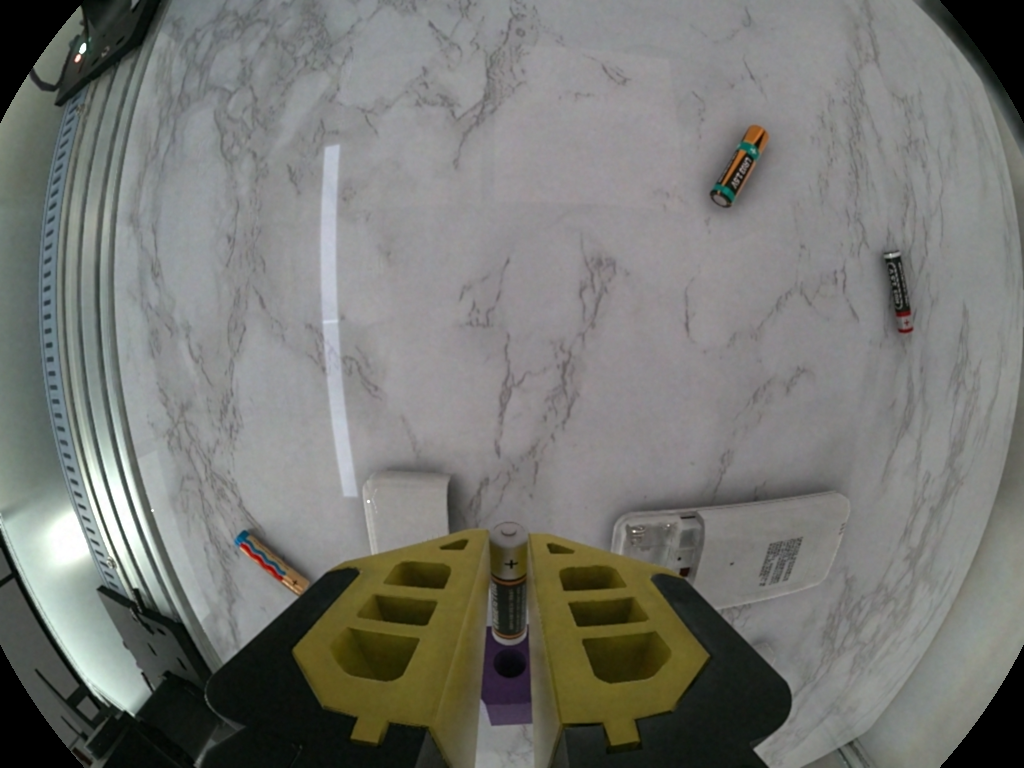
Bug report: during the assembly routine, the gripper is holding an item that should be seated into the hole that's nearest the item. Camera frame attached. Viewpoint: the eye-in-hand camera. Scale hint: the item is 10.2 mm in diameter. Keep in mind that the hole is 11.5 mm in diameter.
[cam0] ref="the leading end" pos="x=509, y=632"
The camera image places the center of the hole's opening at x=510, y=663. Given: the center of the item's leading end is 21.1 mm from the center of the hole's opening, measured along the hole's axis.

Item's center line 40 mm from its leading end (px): x=508, y=542
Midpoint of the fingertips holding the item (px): x=509, y=538
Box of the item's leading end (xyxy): [492, 619, 526, 646]
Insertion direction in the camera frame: [0.00, 0.85, 0.52]
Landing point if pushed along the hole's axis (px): x=509, y=654
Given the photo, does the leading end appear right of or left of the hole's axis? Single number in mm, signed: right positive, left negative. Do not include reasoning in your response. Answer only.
0
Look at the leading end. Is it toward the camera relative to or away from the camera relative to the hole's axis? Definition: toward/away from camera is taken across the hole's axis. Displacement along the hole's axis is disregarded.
Away
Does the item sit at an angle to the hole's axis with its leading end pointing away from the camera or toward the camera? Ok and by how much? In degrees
Toward, 11°
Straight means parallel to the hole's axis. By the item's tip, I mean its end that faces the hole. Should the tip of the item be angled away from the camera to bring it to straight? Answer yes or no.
yes
